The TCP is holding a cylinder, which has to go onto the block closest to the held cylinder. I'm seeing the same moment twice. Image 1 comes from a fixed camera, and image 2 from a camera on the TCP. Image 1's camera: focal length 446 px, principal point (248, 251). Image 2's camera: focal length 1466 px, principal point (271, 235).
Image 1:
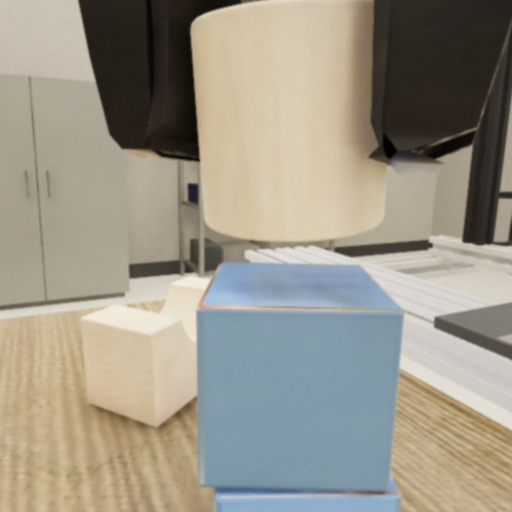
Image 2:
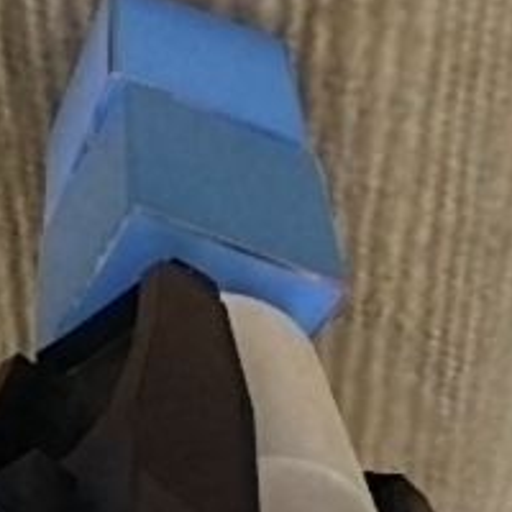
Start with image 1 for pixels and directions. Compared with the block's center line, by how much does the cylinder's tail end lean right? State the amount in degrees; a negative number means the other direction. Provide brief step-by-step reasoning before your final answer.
Leading end at (292, 216)
30 mm back along its center line: (290, 16)
If it were straight, that would be at (299, 22)
The difference has a component of 9.1 px left
At about 6.69 px/mm, that's 9.1 / 6.69 = 1.4 mm
Its tail end leans asin(1.4 / 30) = 3° that way, so its leading end points right
Answer: -3
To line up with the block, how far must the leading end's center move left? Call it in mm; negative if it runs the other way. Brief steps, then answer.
Leading end at (292, 216), block at (293, 281)
Gap along the axis ≈ 11.2 mm
Pushed straight on, it lands at (290, 281)
Its miss has a component of 3.5 px left
Scale that way ≈ 5.83 px/mm
Offset = 3.5 / 5.83 = 0.6 mm
Answer: -0.6
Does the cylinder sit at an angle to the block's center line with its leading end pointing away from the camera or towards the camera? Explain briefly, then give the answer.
If it were straight, the cylinder would be seen about 83° from end-on
It's seen about 76° from end-on
Its tail end leans 83 - 76 = 7° towards the camera, so its leading end points away from the camera
Answer: Away
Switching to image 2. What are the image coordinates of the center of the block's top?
(188, 333)
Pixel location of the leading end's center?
(198, 395)
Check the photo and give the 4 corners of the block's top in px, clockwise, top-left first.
(131, 202), (352, 288), (238, 448), (27, 377)
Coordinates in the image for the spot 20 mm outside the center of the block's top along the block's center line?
(196, 447)
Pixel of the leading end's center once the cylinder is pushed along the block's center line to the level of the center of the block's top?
(193, 334)
